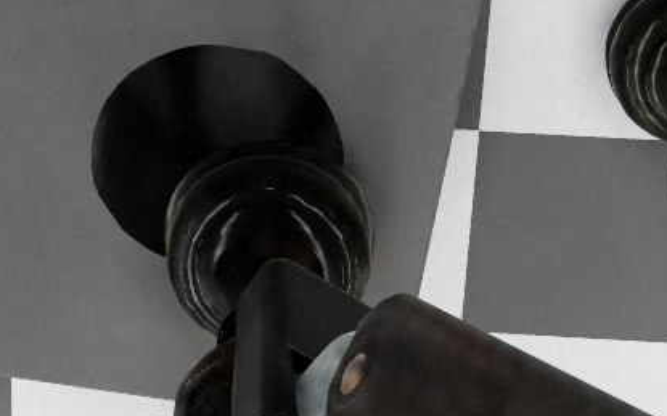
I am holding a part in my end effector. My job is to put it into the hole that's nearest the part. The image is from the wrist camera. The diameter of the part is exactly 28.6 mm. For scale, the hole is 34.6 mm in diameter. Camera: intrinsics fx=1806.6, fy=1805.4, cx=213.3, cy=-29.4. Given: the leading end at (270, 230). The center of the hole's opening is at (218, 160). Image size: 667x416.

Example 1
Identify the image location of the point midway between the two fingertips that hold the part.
(263, 390)
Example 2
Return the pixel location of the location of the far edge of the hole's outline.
(211, 270)
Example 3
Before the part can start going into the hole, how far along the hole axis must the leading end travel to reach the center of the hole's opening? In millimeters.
4 mm
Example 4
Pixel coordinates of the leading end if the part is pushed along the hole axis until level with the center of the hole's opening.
(271, 216)
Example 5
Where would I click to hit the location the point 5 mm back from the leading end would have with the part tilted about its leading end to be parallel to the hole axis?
(269, 249)
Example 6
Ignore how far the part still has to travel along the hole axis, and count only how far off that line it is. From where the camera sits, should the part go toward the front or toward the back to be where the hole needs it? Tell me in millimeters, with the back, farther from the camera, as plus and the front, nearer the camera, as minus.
-8 mm
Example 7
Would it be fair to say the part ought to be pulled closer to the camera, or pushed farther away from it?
pulled
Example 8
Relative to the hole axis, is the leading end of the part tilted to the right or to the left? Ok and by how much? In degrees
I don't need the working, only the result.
0°
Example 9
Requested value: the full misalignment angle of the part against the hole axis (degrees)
0°
